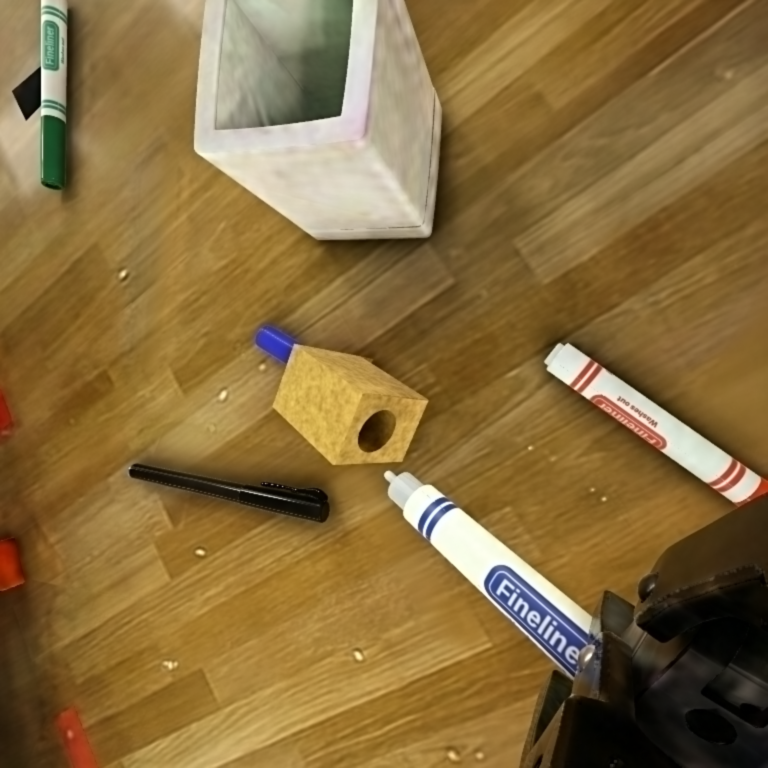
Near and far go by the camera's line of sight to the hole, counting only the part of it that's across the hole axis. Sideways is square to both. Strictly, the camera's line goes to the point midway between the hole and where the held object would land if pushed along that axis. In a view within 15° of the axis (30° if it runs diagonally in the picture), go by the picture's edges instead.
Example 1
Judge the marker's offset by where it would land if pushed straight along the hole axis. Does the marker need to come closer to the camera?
No.

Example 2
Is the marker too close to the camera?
Yes.

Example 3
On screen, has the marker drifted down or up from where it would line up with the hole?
Down
